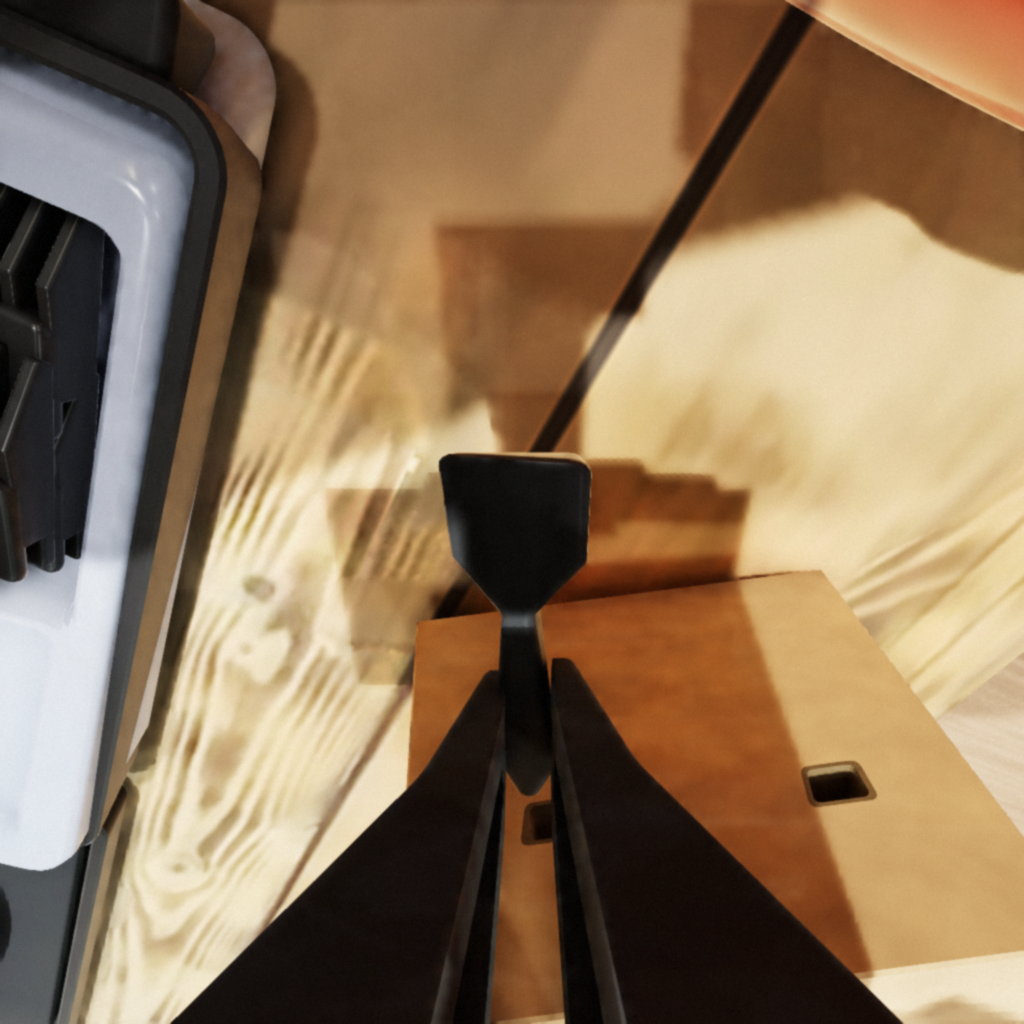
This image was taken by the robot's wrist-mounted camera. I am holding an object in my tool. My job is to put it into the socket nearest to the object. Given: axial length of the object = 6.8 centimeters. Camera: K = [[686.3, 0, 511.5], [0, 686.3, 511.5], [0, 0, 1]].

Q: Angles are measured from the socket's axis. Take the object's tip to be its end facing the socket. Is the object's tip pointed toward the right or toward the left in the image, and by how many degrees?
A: Toward the left, 3°
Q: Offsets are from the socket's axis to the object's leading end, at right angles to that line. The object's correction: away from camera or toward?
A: Away from the camera.
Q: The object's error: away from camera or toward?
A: Toward the camera.
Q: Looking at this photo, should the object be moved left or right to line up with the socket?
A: It should be moved right.
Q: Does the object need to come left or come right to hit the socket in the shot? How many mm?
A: Right, 3.2 mm
